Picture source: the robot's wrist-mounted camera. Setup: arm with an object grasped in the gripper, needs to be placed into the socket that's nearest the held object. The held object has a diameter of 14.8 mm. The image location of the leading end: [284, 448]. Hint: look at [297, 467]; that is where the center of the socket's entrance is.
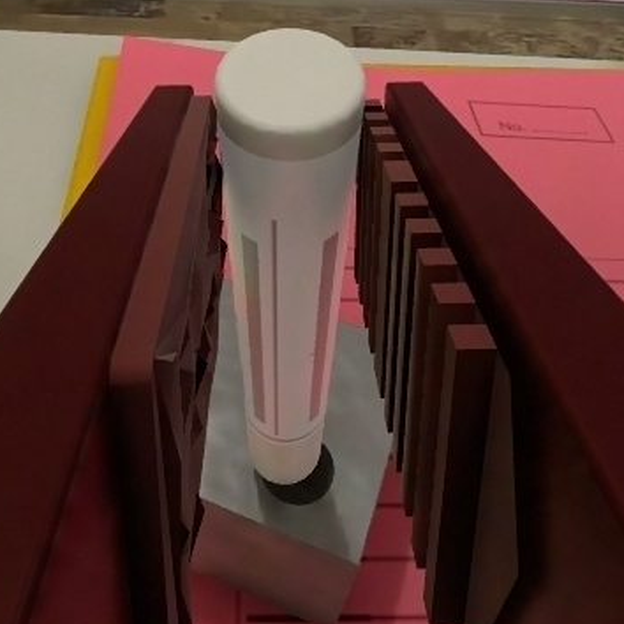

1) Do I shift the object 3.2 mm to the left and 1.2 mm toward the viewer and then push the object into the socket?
No. That move goes the wrong way. Swing the object's back end 3° to the right and 8° away from the viewer, pivoting on its leading end. Move the object 3.2 mm to the right and 1.2 mm toward the viewer. Then guide it straight in.
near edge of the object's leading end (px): [277, 485]
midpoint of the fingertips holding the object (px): [290, 185]
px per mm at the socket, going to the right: 4.8
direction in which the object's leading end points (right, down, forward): [-0.01, 0.64, 0.77]
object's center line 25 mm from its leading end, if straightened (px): [295, 384]
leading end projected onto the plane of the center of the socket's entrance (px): [283, 458]
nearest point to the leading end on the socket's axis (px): [299, 457]
